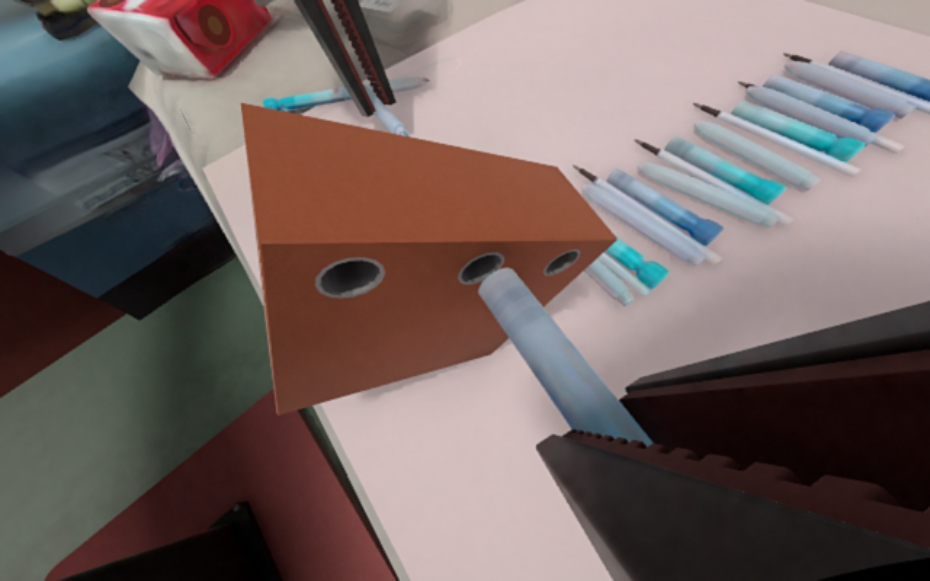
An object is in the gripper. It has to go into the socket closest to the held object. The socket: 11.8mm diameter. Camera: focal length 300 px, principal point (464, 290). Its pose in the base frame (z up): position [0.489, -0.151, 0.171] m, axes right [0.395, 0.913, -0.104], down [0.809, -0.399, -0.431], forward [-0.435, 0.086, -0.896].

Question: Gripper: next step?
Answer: Tilt the object's back end 7° to the left and 4° away from the viewer, pivoting on its leading end. Shift the object 1.7 mm to the left and 1.7 mm away from the viewer. Then slide it straight in.
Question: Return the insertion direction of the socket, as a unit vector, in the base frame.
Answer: [-1.00, 0.00, 0.00]
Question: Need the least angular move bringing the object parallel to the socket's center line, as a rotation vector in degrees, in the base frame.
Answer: [0, 5, -6]
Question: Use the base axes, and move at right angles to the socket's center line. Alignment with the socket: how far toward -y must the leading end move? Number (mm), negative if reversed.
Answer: 1.3
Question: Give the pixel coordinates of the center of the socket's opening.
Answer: (481, 269)
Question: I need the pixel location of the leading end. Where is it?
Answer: (496, 283)
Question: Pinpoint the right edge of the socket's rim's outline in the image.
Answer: (501, 258)
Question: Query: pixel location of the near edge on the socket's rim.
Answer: (475, 259)
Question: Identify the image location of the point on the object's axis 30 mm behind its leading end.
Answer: (574, 387)
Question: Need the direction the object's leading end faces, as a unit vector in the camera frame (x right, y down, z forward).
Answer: [-0.48, -0.72, 0.50]
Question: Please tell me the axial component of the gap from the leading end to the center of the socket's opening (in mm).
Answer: 6.4 mm
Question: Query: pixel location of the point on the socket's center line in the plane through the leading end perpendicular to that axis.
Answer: (491, 288)
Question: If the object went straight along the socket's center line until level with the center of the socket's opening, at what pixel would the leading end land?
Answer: (485, 263)
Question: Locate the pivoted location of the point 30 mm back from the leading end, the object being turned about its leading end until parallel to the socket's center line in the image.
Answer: (559, 396)
